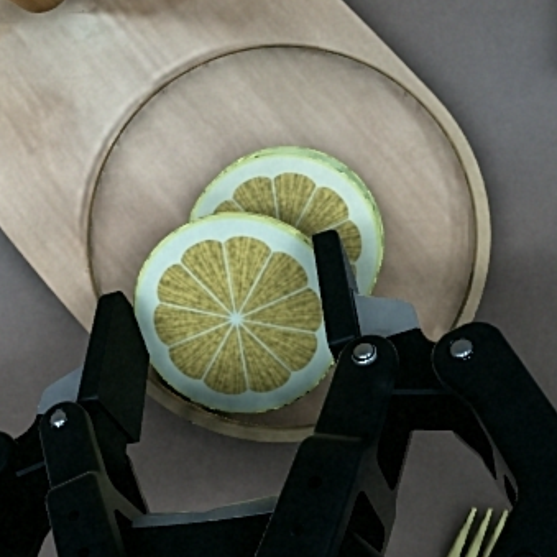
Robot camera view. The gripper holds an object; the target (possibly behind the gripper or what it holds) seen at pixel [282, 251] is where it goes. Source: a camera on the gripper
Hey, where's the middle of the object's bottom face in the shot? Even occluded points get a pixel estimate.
(238, 314)
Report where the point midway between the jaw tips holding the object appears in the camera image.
(226, 278)
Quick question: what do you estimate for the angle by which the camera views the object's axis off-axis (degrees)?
21 deg
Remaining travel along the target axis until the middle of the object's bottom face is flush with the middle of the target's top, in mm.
Unclear from nearly end-on: probably 0 to 18 mm. A look from the side would help.
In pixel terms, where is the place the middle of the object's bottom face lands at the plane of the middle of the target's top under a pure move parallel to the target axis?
(242, 304)
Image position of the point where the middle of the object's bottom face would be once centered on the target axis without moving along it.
(281, 257)
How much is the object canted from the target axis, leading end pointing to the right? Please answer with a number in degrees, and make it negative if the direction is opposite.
5
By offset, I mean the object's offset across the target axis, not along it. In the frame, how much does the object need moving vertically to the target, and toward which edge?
15.9 mm, toward the top edge
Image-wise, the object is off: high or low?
Low
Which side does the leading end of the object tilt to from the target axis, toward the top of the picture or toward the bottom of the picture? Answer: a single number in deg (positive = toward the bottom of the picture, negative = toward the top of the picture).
-6
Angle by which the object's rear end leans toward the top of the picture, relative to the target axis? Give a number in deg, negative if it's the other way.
-6
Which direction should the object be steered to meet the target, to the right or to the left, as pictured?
It should be steered to the right.
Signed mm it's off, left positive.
11.6 mm
